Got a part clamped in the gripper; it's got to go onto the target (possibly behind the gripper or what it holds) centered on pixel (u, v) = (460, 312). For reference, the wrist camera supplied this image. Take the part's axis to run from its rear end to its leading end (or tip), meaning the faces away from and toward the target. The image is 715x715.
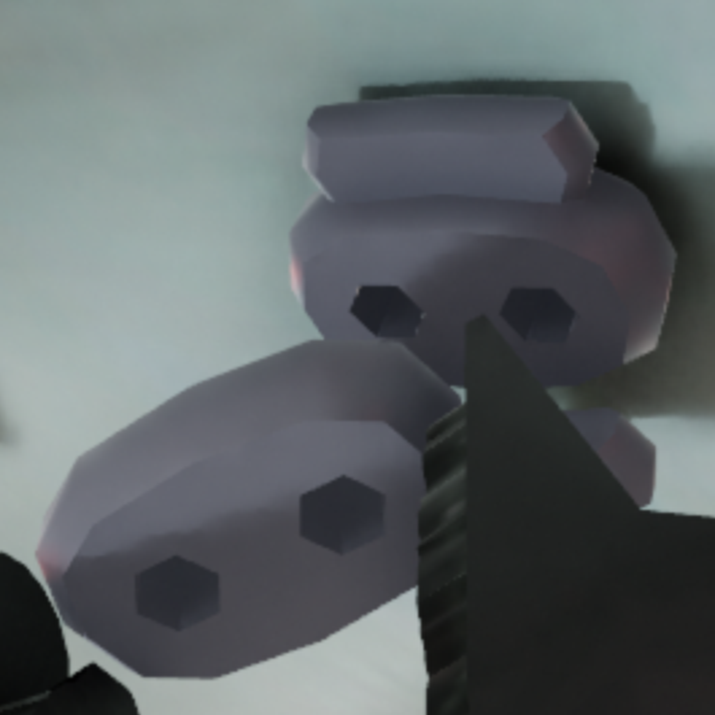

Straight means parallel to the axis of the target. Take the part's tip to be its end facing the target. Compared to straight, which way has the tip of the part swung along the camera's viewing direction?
Away from the camera
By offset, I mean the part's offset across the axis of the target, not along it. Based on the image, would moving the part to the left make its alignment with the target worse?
Yes
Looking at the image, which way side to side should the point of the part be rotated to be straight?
Right
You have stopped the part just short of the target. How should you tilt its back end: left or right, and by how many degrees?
Left, 14°
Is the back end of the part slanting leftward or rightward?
It slants rightward.
